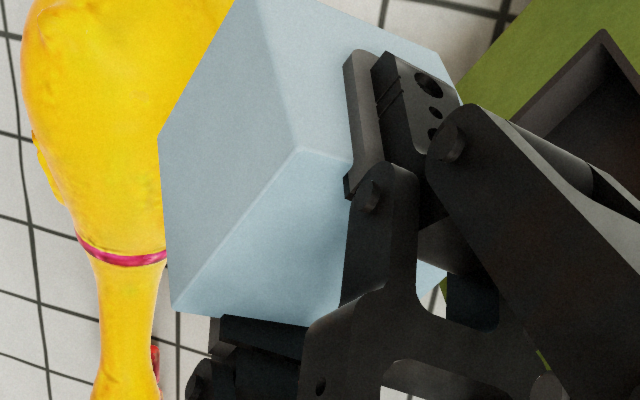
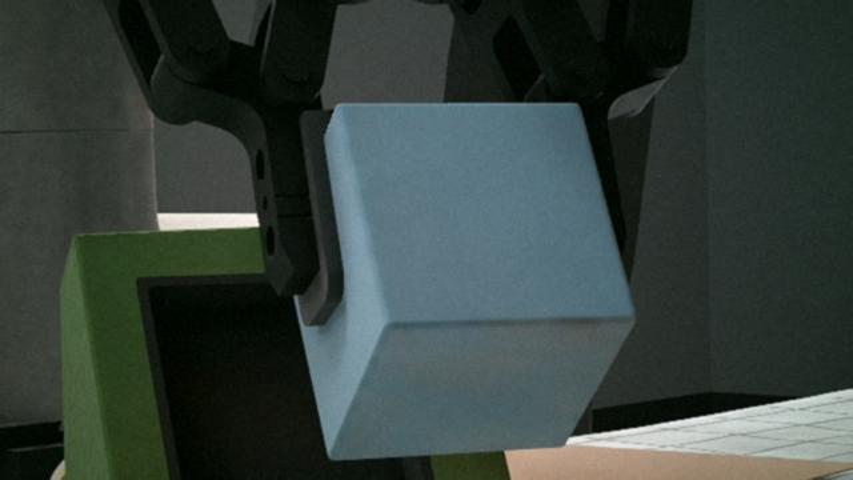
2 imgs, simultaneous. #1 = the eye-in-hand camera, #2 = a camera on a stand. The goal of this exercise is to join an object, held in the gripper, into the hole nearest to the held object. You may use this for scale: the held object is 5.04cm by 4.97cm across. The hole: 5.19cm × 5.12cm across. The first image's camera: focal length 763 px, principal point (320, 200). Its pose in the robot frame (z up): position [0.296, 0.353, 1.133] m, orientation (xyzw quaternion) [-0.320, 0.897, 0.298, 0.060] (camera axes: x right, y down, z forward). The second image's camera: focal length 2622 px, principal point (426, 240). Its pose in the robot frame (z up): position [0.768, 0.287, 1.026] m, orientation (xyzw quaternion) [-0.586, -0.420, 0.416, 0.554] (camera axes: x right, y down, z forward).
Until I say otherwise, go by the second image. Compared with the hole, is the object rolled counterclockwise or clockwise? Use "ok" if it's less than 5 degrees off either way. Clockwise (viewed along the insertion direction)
ok

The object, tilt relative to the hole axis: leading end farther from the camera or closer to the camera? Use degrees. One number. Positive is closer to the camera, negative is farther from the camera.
1.1
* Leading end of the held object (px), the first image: (406, 196)
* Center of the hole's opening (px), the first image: (565, 190)
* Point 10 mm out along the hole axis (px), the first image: (536, 179)
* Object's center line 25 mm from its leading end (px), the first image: (317, 171)
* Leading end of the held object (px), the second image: (422, 347)
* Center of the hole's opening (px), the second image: (285, 387)
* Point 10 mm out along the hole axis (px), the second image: (294, 363)
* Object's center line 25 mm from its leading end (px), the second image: (452, 280)
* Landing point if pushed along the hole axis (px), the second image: (390, 412)
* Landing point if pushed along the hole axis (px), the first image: (491, 222)

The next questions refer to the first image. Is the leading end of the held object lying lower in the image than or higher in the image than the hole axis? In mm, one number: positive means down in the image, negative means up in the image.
13

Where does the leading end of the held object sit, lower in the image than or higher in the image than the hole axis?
Lower
